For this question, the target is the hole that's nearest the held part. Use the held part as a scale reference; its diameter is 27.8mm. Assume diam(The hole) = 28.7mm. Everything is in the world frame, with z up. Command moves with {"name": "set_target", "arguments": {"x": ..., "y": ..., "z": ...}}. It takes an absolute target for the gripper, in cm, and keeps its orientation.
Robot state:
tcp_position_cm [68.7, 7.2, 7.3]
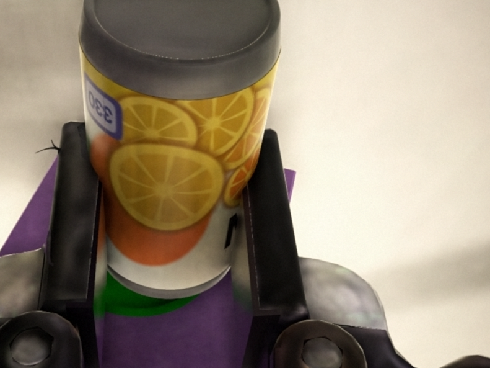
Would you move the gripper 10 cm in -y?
{"name": "set_target", "arguments": {"x": 68.7, "y": -2.8, "z": 7.3}}
